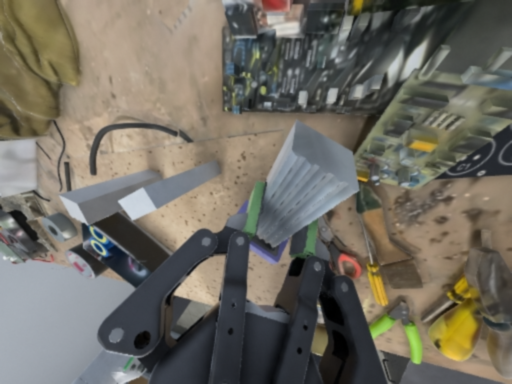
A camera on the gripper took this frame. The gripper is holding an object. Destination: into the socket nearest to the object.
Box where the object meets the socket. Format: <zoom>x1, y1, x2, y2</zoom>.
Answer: <zoom>210, 160, 350, 300</zoom>
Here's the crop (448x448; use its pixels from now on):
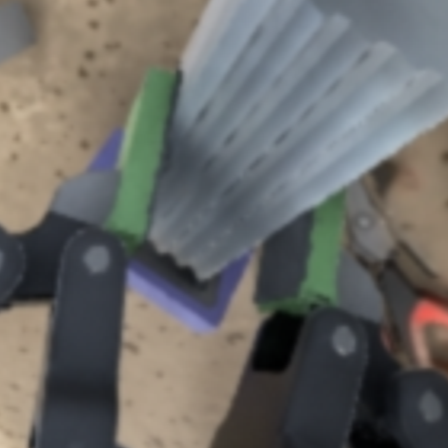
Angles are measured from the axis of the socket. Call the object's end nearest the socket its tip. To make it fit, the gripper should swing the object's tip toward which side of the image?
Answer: Right
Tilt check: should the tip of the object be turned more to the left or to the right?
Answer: right
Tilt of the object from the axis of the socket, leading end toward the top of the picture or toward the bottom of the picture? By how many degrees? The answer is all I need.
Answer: down, 4.8°
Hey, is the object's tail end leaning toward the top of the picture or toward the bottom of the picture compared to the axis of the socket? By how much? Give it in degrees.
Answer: up, 4.8°
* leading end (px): (168, 211)
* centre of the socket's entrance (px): (171, 226)
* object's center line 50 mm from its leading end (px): (223, 144)
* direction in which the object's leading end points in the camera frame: [-0.25, 0.51, 0.82]
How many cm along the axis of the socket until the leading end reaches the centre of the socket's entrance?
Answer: Unclear from this far: about 1.20 to 3.20 cm. A closer look would settle it.
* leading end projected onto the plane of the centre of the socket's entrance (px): (154, 224)
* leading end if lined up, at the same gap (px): (186, 212)
